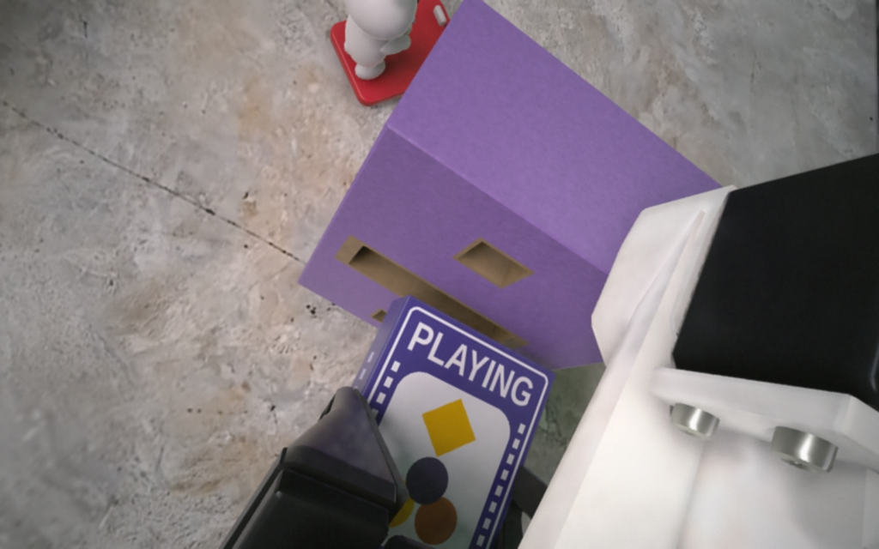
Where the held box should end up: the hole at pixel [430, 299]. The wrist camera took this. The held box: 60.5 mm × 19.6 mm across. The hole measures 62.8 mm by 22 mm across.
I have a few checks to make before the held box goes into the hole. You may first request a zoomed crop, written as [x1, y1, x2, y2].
[210, 79, 680, 549]
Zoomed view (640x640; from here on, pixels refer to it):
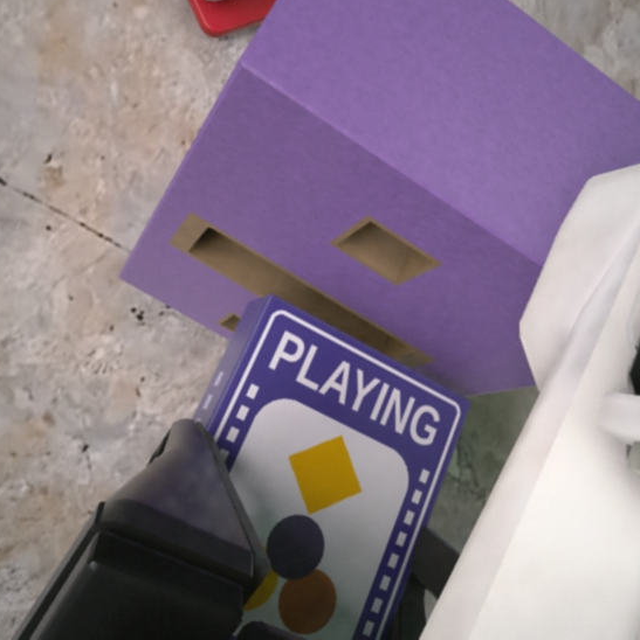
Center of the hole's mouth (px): (300, 300)
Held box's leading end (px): (360, 350)
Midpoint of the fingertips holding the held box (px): (293, 497)
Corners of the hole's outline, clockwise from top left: (208, 226), (416, 351), (376, 363), (187, 251)
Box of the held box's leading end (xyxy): [248, 291, 473, 401]
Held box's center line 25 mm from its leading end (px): (321, 441)
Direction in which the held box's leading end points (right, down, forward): [0.40, -0.87, 0.30]
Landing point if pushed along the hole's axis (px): (368, 330)
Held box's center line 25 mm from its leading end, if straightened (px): (322, 439)
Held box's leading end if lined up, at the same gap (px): (291, 320)
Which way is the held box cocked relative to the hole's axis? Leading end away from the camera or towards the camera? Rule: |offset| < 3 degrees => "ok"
Towards
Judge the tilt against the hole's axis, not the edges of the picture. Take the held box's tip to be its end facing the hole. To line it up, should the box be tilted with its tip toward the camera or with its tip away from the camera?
Tilt it 7° with its tip away from the camera.
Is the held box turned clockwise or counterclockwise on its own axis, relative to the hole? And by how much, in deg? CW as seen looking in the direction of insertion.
1 degree clockwise
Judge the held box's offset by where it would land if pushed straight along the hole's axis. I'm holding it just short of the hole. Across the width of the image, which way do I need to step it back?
To the left.
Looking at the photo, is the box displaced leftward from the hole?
No
